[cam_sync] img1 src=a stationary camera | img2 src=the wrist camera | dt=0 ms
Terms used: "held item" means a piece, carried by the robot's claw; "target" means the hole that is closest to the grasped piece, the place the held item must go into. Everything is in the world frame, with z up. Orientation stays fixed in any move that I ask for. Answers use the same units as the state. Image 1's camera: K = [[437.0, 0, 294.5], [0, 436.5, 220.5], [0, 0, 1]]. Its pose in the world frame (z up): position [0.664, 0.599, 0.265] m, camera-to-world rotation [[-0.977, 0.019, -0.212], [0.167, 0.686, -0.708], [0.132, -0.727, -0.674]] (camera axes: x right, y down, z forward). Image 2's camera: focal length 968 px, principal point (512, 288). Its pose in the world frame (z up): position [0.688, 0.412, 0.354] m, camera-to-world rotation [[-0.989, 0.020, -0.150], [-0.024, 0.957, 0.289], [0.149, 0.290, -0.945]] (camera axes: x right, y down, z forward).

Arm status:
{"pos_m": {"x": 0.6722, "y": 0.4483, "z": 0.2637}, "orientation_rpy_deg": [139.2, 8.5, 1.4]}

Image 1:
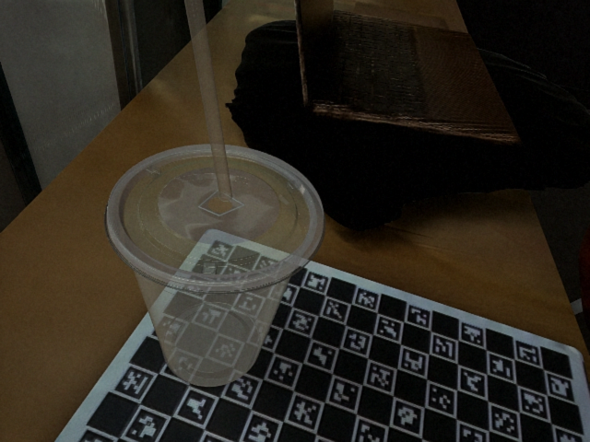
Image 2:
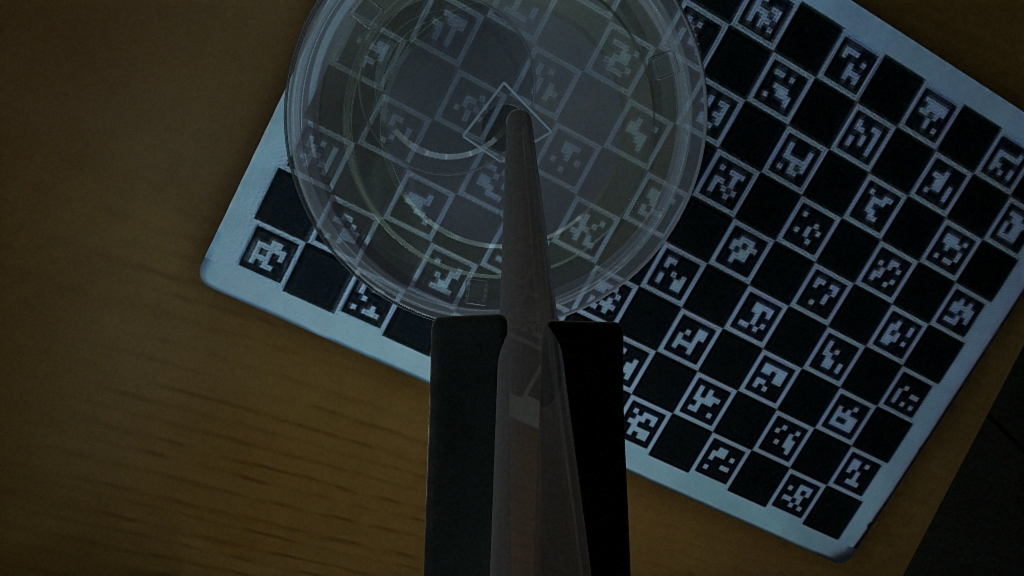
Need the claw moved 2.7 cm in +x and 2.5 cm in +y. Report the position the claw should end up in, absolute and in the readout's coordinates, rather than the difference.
{"x": 0.6992, "y": 0.4733, "z": 0.2637}

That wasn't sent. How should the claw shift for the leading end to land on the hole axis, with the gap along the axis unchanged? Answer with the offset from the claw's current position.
{"x": 0.0019, "y": 0.0007, "z": 0.0000}
